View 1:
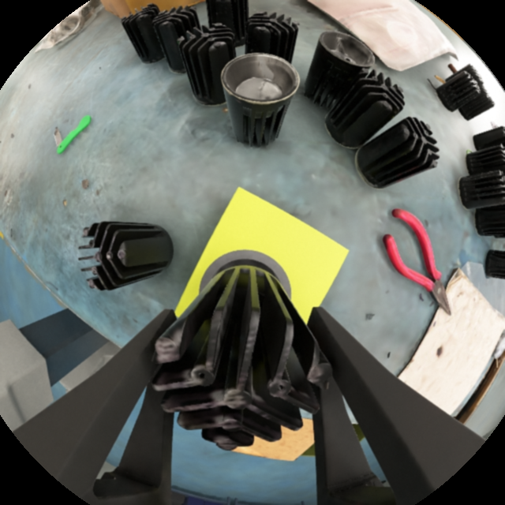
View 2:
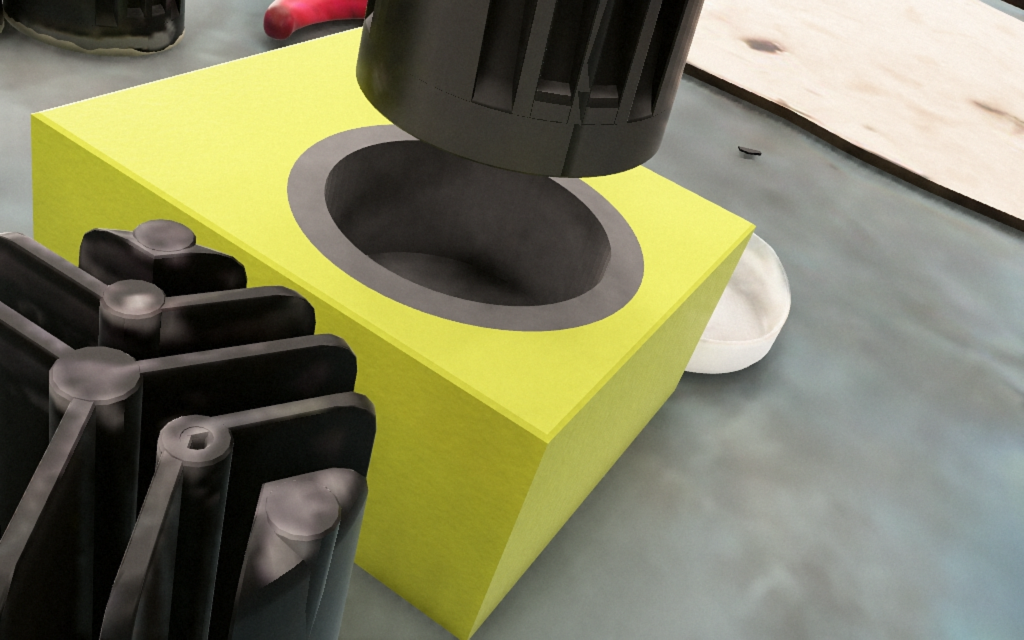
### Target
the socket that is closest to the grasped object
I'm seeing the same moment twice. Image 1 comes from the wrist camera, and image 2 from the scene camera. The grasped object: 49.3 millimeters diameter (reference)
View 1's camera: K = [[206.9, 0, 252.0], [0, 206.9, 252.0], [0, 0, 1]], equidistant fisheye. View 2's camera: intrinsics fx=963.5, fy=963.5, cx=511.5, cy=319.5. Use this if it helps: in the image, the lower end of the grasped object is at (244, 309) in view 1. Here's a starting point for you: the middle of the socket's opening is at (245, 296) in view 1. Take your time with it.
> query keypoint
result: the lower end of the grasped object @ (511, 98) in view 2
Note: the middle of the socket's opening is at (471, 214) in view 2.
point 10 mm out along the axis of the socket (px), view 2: (486, 164)
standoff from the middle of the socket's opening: 22.4 mm
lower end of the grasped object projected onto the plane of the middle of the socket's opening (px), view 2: (477, 216)
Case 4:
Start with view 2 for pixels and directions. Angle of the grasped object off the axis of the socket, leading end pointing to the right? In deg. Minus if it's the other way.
3
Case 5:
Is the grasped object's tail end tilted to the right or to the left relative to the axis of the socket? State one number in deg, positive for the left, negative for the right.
3
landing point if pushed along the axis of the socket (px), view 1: (244, 297)
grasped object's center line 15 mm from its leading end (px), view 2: (533, 6)
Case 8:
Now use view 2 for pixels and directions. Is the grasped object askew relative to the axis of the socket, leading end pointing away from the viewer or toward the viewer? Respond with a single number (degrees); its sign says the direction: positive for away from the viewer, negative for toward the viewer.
0
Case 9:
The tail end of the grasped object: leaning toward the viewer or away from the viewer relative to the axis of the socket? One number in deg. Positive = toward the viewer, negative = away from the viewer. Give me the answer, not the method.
0
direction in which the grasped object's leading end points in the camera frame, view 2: [-0.22, 0.78, 0.59]
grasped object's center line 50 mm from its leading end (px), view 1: (241, 350)
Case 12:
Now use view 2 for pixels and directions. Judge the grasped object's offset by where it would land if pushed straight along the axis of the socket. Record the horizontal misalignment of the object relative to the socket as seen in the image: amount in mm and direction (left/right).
0.9 mm right
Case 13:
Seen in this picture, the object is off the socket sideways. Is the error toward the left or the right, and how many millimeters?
Toward the right, 0.9 mm
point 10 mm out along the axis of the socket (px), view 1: (244, 301)
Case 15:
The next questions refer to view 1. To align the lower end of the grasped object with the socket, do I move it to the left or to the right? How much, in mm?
0.0 mm
